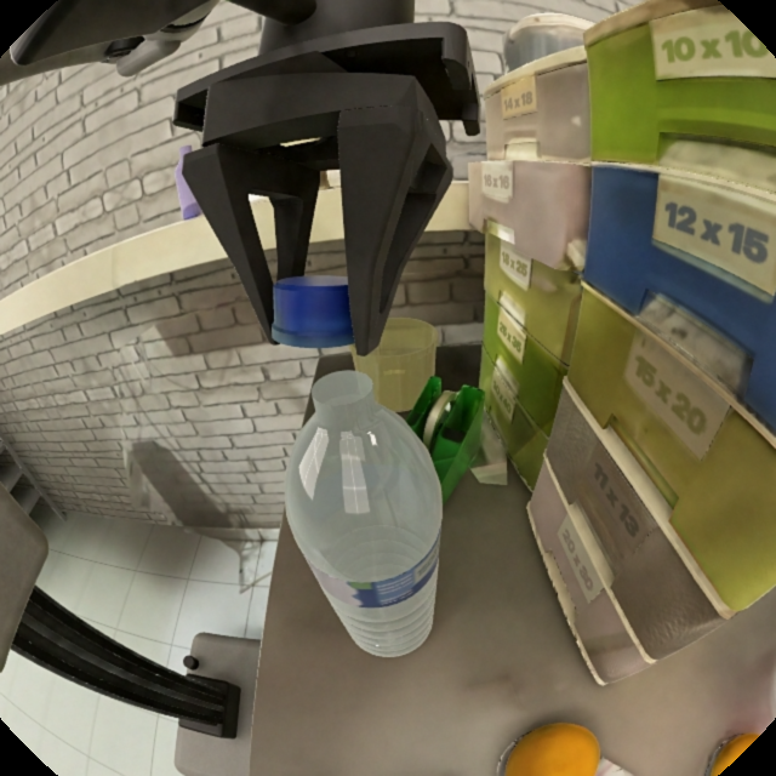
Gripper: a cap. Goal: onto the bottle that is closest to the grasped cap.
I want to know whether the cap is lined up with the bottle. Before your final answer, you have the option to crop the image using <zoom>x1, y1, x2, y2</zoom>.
<zoom>240, 240, 490, 490</zoom>
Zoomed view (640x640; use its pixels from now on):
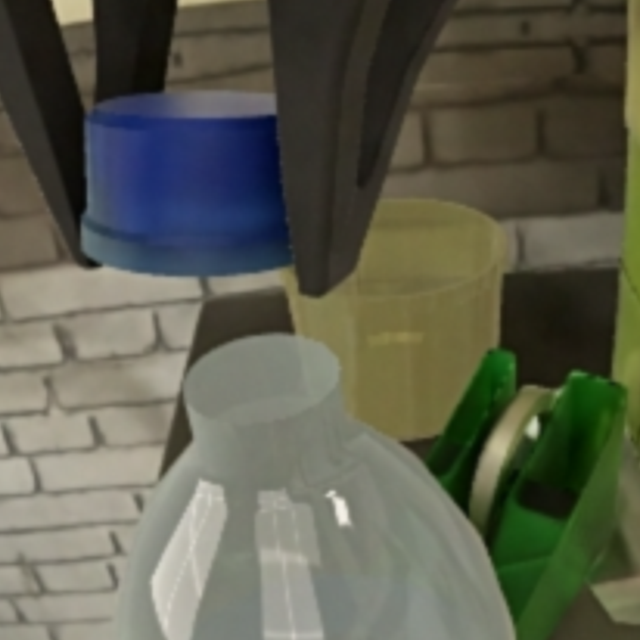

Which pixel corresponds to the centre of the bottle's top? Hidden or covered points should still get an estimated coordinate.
(260,375)

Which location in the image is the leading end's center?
(203,239)

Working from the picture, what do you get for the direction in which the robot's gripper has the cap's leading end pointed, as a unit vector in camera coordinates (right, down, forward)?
[-0.06, 0.91, 0.41]

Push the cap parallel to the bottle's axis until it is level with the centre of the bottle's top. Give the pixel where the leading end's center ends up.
(232,388)

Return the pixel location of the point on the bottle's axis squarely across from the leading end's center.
(235,227)

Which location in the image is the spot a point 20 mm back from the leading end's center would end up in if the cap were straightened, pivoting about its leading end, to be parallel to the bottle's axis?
(180,108)

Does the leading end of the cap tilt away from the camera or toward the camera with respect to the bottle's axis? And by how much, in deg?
Toward, 8°

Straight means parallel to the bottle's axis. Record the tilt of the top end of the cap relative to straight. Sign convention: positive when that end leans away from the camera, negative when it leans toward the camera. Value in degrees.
8°

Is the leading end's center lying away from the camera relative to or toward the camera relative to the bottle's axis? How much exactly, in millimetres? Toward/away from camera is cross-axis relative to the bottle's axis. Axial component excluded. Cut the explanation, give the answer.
Toward, 2 mm

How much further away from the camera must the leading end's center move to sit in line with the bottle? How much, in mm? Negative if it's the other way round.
2
